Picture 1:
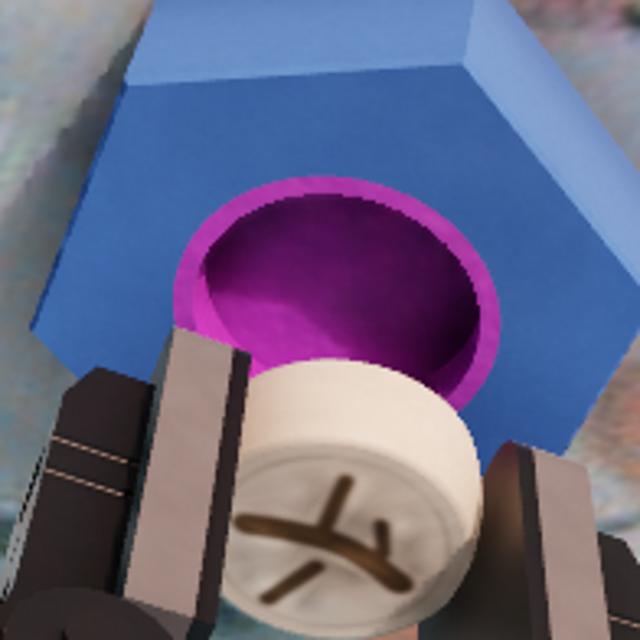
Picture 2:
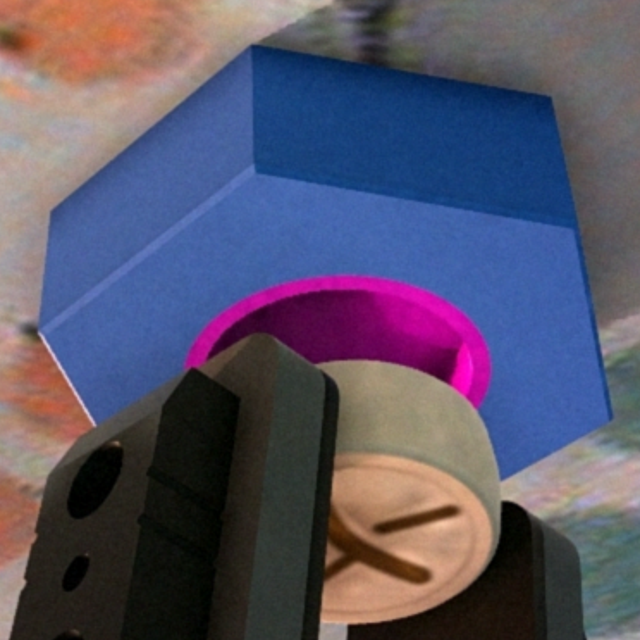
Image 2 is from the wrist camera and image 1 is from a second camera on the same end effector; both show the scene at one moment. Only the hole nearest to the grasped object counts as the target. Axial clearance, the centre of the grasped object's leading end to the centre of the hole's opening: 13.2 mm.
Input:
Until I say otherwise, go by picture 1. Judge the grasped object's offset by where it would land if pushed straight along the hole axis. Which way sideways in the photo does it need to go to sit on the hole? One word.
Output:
left
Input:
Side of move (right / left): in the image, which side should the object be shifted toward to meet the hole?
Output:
Left
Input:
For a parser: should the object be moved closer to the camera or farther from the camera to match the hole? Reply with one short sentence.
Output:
It should be moved closer to the camera.
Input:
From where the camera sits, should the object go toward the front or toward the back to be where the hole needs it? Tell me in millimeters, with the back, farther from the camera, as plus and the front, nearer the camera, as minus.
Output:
-5.5 mm
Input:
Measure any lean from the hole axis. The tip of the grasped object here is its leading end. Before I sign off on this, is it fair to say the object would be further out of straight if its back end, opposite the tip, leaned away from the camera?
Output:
Yes
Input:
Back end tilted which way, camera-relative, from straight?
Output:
Away from the camera.
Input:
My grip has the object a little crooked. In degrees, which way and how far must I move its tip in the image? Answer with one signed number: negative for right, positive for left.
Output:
-3°
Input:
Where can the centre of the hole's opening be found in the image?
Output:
(335, 318)
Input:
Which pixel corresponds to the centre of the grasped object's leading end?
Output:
(339, 462)
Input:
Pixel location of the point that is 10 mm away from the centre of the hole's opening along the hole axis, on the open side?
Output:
(321, 384)
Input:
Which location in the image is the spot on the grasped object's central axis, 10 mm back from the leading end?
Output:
(330, 544)
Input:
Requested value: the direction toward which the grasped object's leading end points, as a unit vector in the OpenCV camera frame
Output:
[0.06, -0.65, 0.75]
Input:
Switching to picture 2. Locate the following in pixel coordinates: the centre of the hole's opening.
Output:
(336, 381)
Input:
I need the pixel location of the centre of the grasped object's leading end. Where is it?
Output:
(351, 452)
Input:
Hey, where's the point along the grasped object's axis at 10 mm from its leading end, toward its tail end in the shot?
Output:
(355, 542)
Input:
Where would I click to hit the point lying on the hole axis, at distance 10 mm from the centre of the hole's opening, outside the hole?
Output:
(341, 464)
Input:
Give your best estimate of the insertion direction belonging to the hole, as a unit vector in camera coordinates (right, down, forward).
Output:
[-0.02, -0.75, 0.66]
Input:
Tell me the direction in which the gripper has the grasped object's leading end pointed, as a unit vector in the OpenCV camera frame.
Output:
[0.00, -0.70, 0.71]
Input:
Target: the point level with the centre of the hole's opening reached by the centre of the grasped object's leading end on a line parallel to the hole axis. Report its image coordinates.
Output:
(343, 339)
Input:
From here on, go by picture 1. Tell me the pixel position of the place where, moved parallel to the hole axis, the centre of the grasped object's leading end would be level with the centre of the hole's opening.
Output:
(357, 372)
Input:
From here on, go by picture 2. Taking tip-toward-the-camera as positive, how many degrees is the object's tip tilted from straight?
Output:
-4 degrees
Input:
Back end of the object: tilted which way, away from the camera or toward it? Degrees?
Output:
Toward the camera, 4°
